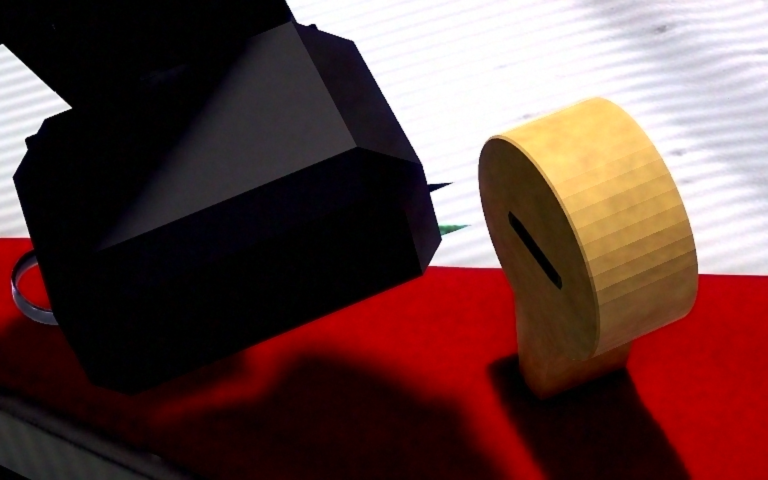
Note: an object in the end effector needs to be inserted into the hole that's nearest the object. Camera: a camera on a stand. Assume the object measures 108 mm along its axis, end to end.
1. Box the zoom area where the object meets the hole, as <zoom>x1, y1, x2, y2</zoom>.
<zoom>300, 40, 630, 370</zoom>
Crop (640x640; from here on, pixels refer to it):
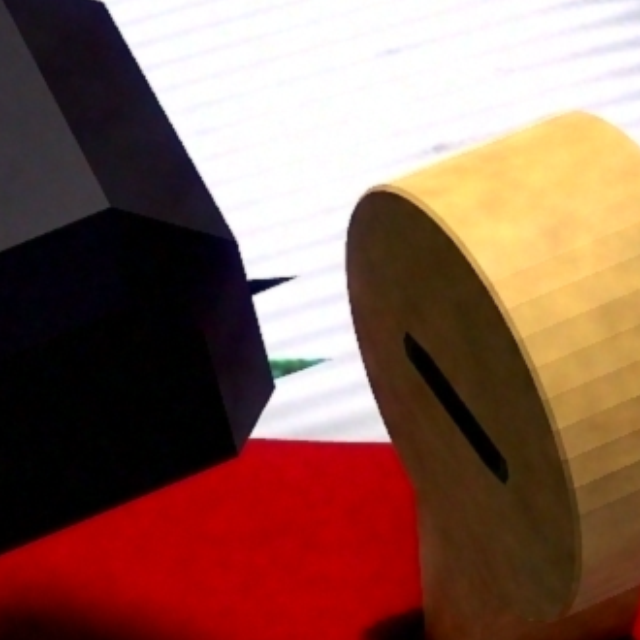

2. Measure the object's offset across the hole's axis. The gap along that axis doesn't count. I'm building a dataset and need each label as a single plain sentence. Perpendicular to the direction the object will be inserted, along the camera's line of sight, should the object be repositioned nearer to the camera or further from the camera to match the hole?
It should be repositioned nearer to the camera.

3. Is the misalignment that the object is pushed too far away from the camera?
Yes

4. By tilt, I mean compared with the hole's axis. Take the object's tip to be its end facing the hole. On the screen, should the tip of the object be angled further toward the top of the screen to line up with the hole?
Yes

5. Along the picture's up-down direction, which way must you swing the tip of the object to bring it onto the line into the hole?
Upward

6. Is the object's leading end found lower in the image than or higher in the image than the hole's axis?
Higher

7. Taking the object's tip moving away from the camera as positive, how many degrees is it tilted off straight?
2°

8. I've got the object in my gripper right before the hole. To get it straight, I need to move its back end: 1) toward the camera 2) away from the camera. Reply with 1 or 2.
2
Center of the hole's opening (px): (455, 406)
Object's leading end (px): (319, 316)
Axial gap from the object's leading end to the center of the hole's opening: 8.4 mm
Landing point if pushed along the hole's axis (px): (379, 291)
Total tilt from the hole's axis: 10°
